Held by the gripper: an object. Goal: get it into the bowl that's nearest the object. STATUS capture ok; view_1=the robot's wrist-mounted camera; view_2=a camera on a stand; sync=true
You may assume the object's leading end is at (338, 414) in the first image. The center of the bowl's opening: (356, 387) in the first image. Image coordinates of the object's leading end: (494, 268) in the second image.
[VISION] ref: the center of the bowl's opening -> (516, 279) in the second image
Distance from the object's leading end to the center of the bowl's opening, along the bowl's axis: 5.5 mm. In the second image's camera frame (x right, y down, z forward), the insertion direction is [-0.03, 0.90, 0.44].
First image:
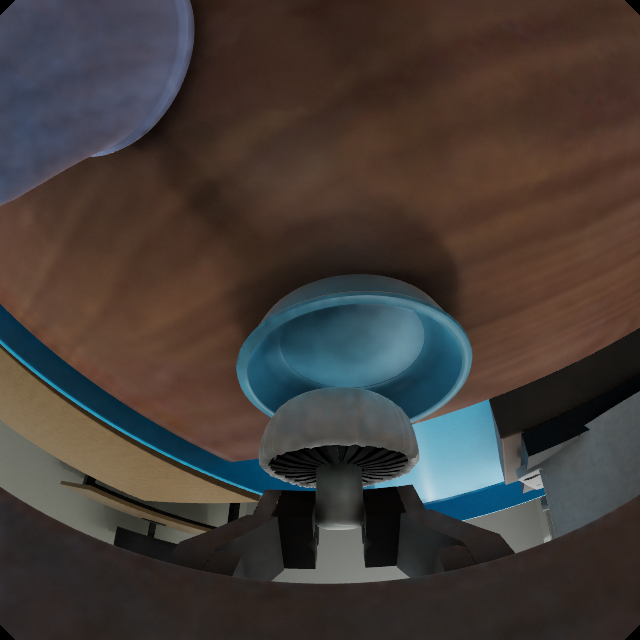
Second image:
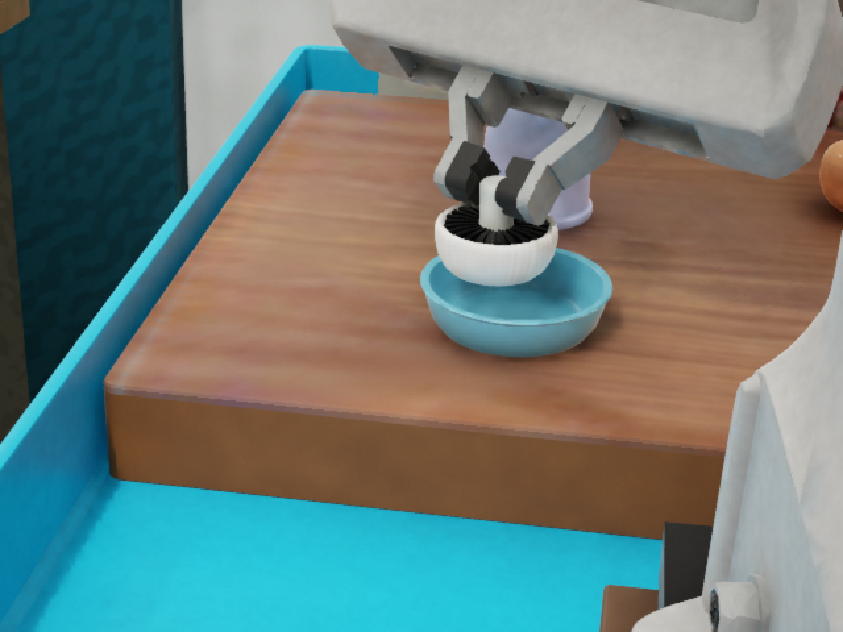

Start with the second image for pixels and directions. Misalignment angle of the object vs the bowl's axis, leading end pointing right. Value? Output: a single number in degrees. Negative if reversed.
0
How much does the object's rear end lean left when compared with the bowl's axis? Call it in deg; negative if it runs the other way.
0
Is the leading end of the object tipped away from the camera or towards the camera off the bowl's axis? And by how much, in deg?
0°
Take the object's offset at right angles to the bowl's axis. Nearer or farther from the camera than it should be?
nearer
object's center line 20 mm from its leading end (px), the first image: (339, 474)
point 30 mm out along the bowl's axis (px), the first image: (361, 482)
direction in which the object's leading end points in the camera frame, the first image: [0.01, -0.70, 0.71]
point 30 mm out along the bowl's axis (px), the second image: (520, 206)
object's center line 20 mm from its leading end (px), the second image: (496, 219)
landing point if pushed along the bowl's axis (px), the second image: (493, 281)
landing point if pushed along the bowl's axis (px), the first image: (337, 399)
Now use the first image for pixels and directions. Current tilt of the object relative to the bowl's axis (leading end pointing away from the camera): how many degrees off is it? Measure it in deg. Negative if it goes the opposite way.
0
